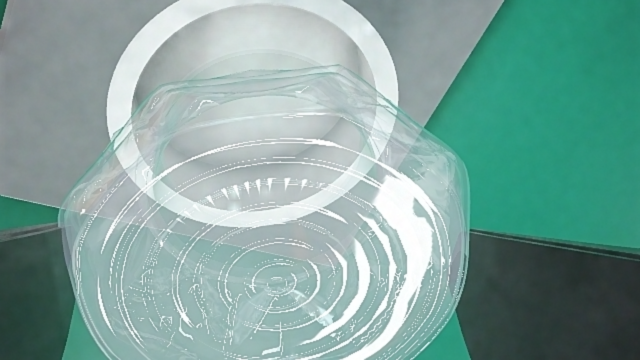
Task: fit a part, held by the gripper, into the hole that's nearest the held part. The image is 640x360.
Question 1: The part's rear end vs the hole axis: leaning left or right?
Left
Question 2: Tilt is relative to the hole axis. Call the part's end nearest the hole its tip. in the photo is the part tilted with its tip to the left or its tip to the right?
right
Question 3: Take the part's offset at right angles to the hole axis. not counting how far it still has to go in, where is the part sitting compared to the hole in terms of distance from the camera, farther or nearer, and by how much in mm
farther, 4 mm
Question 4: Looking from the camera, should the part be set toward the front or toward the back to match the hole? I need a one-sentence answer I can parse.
It should be set toward the front.
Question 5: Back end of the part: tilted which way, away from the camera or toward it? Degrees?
Toward the camera, 5°
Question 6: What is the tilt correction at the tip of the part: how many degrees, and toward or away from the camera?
5° toward the camera
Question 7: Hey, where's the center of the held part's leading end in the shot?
[262, 143]
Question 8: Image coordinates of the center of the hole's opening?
[257, 118]
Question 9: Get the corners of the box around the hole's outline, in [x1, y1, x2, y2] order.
[131, 4, 376, 211]
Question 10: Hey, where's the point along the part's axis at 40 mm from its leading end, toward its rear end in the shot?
[276, 278]
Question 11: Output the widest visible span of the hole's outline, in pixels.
247 px
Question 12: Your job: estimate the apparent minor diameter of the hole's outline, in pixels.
206 px
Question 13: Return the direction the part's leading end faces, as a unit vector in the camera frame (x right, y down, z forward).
[-0.12, -0.56, 0.82]
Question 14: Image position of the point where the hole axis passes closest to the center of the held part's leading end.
[259, 126]
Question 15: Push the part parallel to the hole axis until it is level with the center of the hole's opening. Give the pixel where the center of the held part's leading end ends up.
[260, 134]
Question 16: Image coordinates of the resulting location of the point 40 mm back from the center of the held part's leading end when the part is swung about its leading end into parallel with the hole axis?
[295, 289]
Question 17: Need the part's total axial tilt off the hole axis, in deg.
6 degrees
